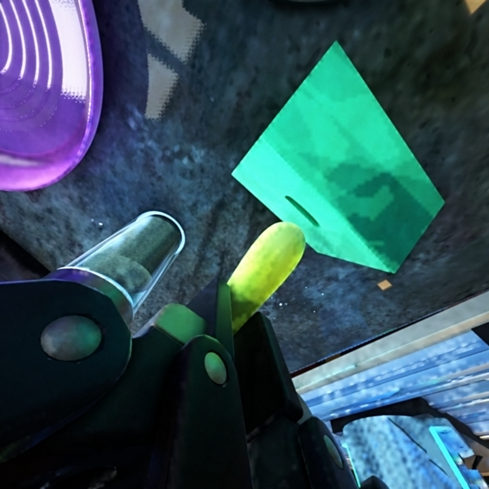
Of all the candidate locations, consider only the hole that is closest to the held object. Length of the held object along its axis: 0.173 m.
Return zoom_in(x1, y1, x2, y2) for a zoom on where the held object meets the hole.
zoom_in(200, 150, 390, 340)
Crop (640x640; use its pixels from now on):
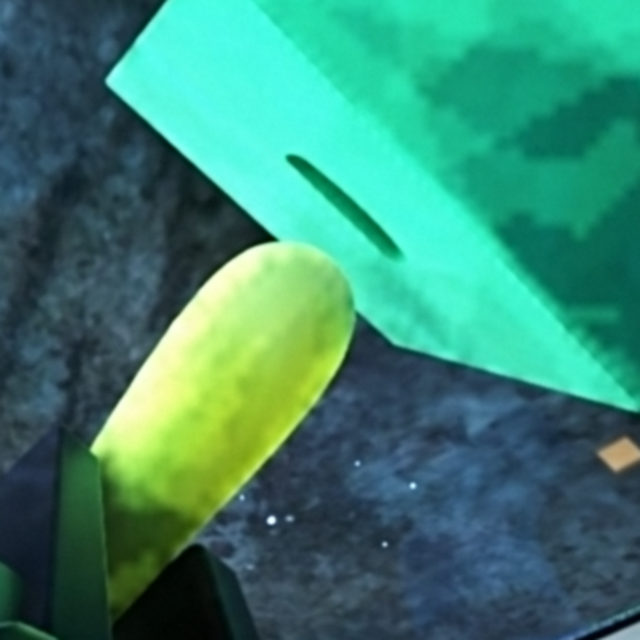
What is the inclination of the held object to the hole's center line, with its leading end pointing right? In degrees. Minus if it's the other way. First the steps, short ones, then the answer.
Leading end at (328, 260)
30 mm back along its center line: (194, 442)
If it were straight, that would be at (193, 440)
The difference has a component of 1.7 px right
At about 7.86 px/mm, that's 1.7 / 7.86 = 0.2 mm
Its rear end leans asin(0.2 / 30) = 0° that way
Answer: 0
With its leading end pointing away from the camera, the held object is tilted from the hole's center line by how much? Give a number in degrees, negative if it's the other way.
6
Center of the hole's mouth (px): (350, 209)
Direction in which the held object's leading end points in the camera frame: [0.61, -0.78, 0.15]
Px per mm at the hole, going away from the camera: 2.8
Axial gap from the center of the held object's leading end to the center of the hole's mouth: 7.5 mm
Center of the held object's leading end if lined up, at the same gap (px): (317, 253)
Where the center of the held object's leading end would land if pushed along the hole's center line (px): (361, 216)
